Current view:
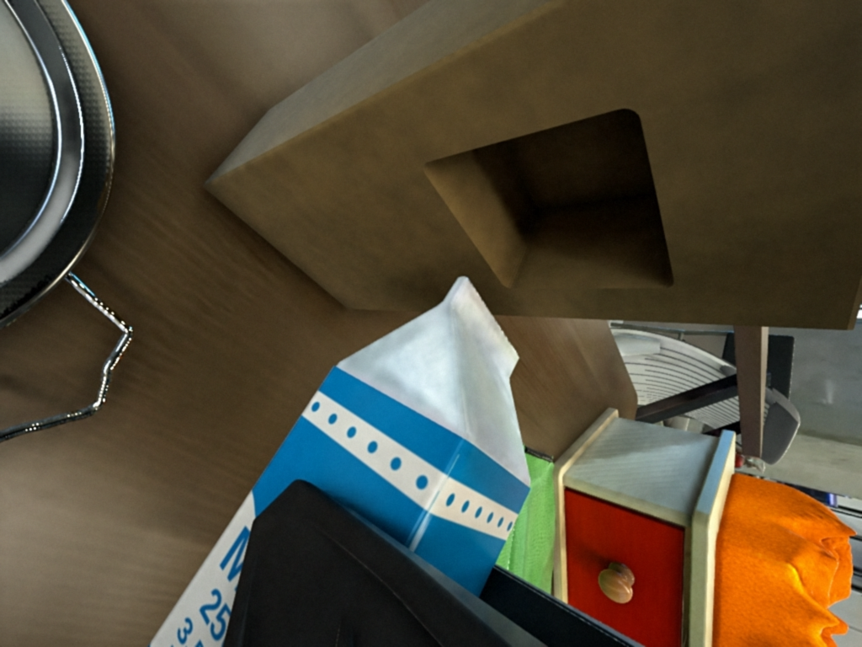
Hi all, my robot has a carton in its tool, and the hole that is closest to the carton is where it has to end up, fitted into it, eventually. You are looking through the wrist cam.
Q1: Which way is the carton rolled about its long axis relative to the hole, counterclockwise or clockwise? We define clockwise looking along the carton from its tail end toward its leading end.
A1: Clockwise
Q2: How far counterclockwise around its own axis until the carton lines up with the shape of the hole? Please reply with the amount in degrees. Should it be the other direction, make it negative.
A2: 7
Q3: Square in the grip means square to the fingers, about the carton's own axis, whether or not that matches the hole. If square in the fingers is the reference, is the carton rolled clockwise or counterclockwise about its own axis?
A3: Clockwise
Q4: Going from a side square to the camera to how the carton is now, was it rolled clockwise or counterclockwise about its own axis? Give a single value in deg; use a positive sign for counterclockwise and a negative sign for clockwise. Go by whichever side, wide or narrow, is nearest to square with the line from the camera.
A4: 33
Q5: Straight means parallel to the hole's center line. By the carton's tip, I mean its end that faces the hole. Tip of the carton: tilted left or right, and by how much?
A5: Right by 7°
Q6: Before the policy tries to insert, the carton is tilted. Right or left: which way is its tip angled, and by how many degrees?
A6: Right, 7 degrees
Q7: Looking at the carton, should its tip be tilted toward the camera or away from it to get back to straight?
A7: away
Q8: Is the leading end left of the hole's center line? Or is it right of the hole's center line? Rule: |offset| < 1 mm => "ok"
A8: Left
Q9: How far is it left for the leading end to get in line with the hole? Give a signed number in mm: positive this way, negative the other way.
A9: -3.3
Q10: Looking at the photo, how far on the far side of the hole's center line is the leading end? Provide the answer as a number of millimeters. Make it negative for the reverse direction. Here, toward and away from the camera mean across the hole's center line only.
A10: 27.4
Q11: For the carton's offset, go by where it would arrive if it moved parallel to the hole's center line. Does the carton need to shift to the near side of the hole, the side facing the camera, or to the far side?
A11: near
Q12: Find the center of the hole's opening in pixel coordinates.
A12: (547, 226)
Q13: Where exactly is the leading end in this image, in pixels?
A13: (494, 319)
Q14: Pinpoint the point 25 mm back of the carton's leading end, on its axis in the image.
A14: (444, 407)
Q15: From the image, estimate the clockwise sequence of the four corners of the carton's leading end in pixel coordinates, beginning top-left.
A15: (458, 274), (469, 276), (521, 355), (512, 351)
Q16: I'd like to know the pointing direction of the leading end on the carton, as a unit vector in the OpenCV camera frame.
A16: [0.50, -0.83, 0.25]
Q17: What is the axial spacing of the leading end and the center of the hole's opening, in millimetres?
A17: 9.4
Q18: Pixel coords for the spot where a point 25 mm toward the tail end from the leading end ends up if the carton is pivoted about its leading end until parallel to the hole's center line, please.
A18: (457, 411)
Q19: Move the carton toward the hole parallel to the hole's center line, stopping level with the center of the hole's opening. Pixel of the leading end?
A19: (506, 289)
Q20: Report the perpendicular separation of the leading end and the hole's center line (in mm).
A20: 27.6
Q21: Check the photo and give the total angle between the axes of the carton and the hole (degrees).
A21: 9
